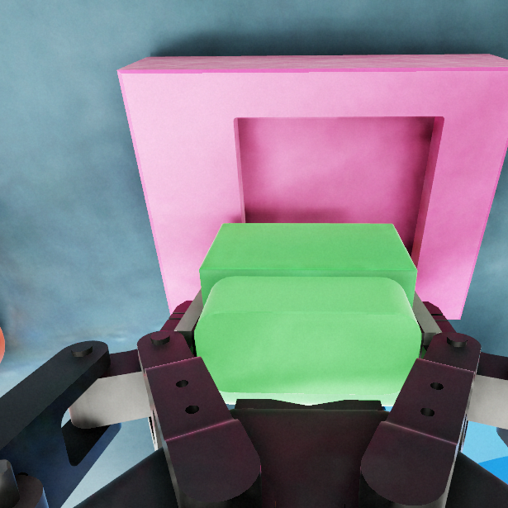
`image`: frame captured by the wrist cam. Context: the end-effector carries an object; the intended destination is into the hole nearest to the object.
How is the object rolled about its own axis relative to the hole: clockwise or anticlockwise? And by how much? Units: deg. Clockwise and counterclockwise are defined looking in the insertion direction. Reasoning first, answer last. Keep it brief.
Across its leading end, its midline runs from (228, 297) to (386, 298)
Matched to the hole, that would run from (228, 297) to (386, 298)
So it's rolled about 0°
So: 0°
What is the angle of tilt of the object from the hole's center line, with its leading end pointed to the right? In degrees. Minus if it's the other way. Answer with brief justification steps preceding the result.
Leading end at (306, 297)
50 mm back along its center line: (306, 384)
If it were straight, that would be at (309, 398)
The difference has a component of 1.5 px to the left
At about 3.41 px/mm, that's 1.5 / 3.41 = 0.4 mm
Its rear end leans asin(0.4 / 50) = 0° that way
So: 0
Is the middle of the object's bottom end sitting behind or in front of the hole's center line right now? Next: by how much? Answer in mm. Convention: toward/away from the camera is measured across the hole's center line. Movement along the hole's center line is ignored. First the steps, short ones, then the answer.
Leading end at (306, 297), hole at (333, 213)
Gap along the axis ≈ 7.2 mm
Pushed straight in, it lands at (306, 287)
Its miss has a component of 70.9 px away from the viewer
Scale that way ≈ 2.23 px/mm
Offset = 70.9 / 2.23 = 31.8 mm
So: behind, 31.8 mm
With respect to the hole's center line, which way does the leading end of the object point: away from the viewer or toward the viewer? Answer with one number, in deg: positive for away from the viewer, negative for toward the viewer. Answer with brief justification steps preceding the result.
If it were straight, the object would be seen about 37° from end-on
It's seen about 30° from end-on
Its rear end leans 37 - 30 = 7° toward the viewer, so its leading end points away from the viewer
So: 7
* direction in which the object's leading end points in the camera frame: [0.03, -0.46, 0.89]
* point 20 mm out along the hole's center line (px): (338, 239)
